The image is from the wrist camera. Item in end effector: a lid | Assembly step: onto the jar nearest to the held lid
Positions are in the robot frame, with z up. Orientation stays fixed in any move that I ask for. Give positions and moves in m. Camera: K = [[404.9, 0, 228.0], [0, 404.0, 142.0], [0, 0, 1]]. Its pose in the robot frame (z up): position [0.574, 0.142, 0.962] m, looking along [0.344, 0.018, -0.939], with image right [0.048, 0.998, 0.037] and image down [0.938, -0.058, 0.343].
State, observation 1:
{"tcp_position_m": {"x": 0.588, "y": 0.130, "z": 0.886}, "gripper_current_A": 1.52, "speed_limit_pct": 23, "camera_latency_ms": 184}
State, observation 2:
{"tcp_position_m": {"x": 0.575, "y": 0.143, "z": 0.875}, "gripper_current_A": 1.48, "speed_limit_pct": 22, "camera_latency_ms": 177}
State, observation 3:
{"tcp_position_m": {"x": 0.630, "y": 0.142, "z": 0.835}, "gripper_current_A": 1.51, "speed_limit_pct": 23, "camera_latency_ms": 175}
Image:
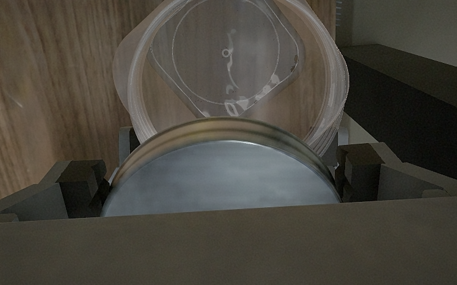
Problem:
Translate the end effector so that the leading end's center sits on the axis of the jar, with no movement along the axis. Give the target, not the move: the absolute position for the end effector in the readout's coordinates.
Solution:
{"x": 0.588, "y": 0.149, "z": 0.835}
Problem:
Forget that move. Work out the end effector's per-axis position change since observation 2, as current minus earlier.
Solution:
{"x": 0.055, "y": -0.001, "z": -0.040}
